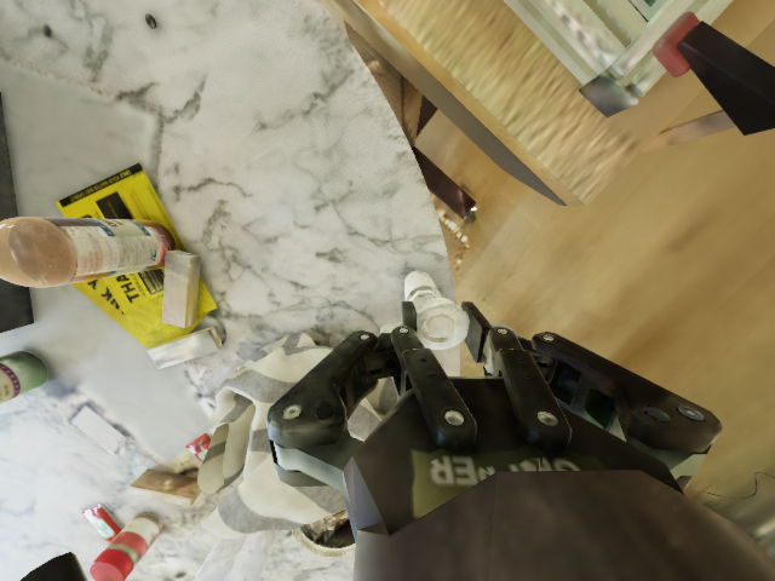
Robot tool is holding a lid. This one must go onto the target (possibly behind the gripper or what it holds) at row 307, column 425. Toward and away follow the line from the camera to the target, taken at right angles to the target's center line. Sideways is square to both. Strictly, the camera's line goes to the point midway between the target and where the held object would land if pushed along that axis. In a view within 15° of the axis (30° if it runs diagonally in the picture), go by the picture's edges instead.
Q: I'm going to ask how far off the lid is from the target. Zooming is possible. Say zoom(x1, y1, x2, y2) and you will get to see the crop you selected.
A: zoom(360, 240, 490, 370)
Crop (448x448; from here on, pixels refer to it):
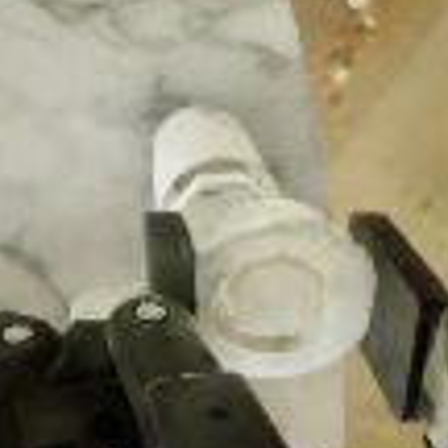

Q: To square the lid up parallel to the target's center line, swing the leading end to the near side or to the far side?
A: Far side

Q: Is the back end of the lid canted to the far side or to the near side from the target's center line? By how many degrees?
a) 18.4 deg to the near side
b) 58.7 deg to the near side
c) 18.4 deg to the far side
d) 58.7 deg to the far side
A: c

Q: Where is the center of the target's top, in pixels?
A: (225, 233)

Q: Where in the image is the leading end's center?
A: (266, 262)

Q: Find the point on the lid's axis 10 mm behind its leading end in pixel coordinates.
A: (274, 297)

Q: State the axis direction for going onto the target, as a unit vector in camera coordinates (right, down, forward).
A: [0.05, -0.24, 0.97]

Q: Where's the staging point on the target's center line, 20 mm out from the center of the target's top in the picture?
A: (235, 266)

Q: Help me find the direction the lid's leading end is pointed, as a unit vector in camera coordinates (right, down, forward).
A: [0.01, -0.54, 0.84]

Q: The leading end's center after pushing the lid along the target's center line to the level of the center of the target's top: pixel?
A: (251, 226)

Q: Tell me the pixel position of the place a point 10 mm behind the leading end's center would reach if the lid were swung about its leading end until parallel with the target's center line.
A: (274, 281)

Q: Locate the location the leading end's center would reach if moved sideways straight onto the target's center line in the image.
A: (236, 269)
